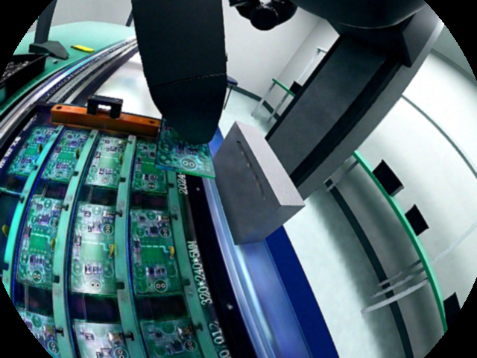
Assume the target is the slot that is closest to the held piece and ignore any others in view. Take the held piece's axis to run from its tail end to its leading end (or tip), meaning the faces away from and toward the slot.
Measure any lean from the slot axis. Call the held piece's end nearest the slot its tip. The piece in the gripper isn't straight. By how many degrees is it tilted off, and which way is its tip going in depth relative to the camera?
3°, tip toward the camera
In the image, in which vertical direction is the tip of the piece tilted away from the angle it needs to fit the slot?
Down
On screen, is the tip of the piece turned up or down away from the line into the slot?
down
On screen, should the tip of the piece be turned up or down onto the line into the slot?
up
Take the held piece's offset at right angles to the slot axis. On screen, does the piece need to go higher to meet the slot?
No
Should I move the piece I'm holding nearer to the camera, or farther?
I should move it farther.
